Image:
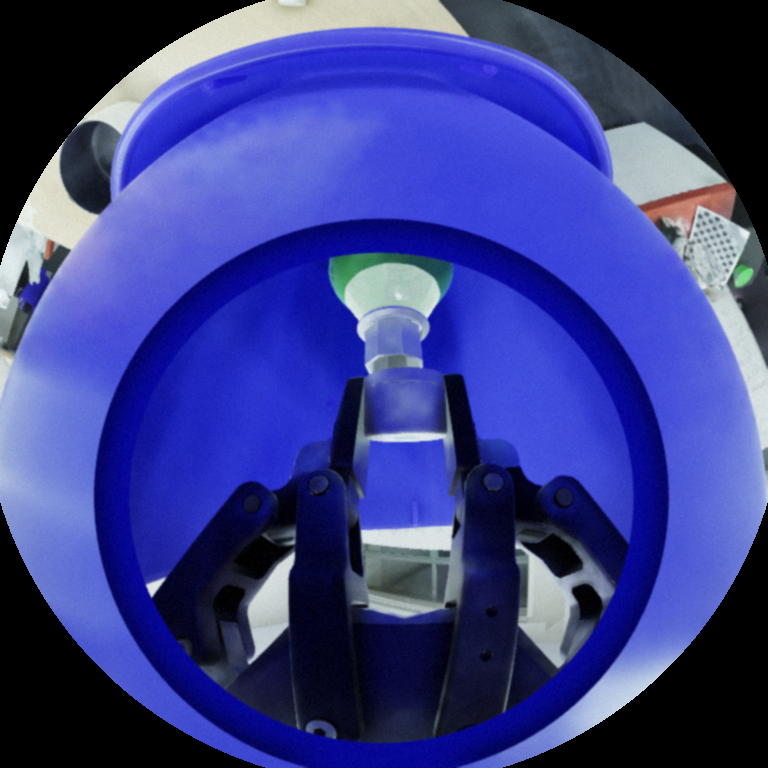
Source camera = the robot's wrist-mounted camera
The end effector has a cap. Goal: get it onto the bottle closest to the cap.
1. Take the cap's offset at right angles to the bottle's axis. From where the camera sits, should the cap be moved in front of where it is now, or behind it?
behind
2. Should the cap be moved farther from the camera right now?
Yes
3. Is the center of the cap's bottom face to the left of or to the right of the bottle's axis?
Right
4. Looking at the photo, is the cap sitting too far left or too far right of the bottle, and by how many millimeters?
Too far right, 4 mm
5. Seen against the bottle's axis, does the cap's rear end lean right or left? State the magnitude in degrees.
1 degree left
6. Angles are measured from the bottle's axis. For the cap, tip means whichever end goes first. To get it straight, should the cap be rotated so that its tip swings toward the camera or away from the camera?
Away from the camera
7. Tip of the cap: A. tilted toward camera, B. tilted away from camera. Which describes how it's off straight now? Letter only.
A
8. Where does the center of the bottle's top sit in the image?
(394, 367)
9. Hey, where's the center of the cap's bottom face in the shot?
(404, 380)
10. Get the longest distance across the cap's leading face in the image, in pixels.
82
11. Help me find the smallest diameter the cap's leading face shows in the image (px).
26
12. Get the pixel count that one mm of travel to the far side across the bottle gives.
1.1
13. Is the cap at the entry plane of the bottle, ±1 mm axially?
No
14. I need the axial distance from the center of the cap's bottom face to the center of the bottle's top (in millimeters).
11
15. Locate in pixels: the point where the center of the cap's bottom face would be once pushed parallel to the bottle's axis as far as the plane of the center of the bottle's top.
(403, 354)
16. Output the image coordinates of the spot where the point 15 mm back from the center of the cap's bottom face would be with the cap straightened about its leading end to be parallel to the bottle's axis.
(406, 420)
